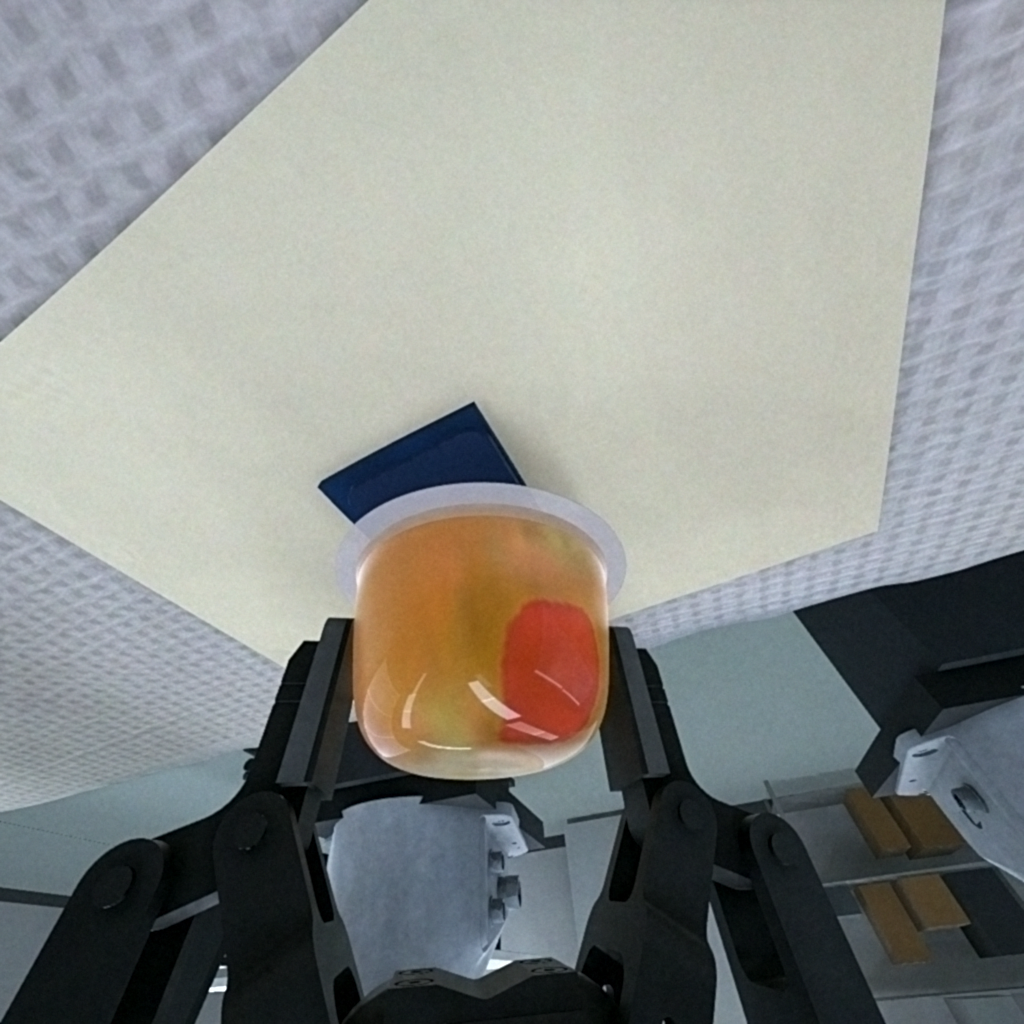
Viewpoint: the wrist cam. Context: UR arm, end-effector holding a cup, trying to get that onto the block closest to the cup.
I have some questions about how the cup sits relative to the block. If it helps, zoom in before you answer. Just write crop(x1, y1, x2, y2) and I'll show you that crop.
crop(290, 340, 780, 830)
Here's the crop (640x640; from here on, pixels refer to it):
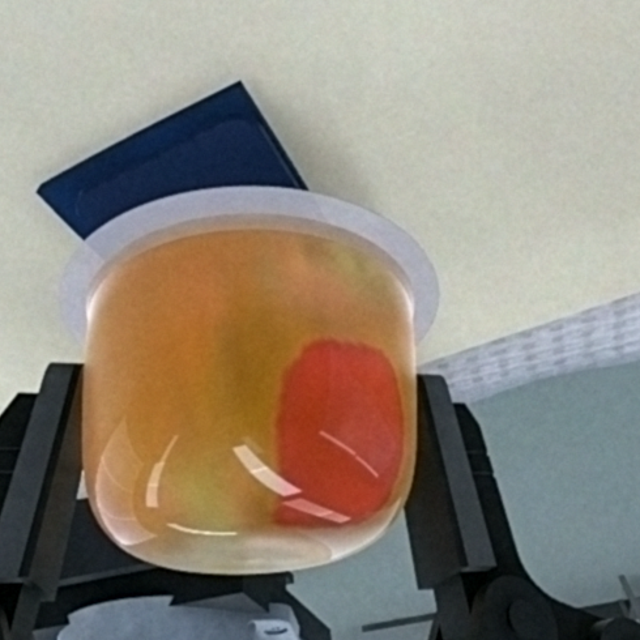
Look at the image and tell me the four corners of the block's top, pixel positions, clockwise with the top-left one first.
[61, 204], [247, 108], [346, 267], [189, 330]
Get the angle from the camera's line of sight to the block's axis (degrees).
40°
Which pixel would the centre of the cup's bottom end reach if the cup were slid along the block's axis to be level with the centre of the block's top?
[250, 237]
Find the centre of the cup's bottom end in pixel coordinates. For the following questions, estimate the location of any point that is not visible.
[249, 324]
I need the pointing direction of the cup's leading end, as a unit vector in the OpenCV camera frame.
[-0.04, -0.73, 0.68]
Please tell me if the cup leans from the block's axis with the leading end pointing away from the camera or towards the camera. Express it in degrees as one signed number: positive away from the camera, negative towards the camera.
-8
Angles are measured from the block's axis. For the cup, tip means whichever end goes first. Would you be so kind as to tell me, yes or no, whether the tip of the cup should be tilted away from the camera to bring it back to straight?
Yes
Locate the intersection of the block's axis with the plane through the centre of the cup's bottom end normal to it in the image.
[205, 326]
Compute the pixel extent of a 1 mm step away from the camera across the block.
2.6
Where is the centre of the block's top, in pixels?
[213, 238]
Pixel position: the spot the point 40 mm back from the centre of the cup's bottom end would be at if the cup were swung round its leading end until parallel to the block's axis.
[248, 495]
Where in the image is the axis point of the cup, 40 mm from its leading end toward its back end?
[247, 507]
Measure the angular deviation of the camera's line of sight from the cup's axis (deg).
58°
